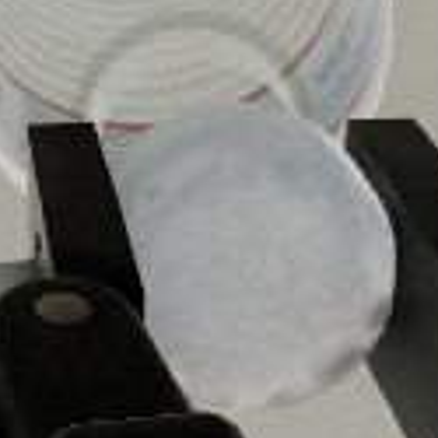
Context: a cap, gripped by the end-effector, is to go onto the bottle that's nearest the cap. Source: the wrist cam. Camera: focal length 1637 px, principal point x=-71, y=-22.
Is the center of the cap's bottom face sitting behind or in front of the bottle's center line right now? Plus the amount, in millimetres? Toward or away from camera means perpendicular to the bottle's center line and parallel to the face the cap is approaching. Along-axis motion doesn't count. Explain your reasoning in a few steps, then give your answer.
Leading end at x=228, y=238, bottle at x=198, y=162
Gap along the axis ≈ 16.0 mm
Pushed straight on, it lands at x=212, y=175
Its miss has a component of 15.9 px away from the viewer
Scale that way ≈ 8.61 px/mm
Offset = 15.9 / 8.61 = 1.8 mm
Final answer: behind, 1.8 mm

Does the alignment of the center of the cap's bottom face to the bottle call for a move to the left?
yes
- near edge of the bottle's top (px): x=175, y=65
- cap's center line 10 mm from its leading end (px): x=250, y=277
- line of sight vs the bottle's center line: 23°
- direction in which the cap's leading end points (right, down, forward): [-0.02, -0.21, 0.98]
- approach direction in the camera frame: [0.07, -0.27, 0.96]
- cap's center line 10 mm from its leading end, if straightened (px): x=240, y=283
